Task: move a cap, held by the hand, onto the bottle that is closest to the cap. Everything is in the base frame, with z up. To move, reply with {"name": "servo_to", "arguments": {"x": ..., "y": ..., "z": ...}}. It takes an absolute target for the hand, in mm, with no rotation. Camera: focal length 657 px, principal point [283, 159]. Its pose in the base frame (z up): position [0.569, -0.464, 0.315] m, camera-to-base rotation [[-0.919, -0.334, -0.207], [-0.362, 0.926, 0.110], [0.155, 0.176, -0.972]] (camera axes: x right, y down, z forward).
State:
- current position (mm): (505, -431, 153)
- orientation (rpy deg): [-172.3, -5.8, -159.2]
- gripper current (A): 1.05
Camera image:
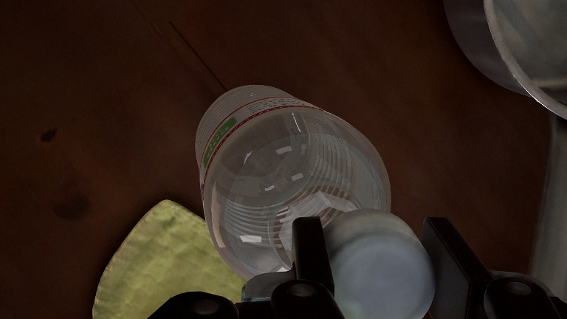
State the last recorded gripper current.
1.05 A
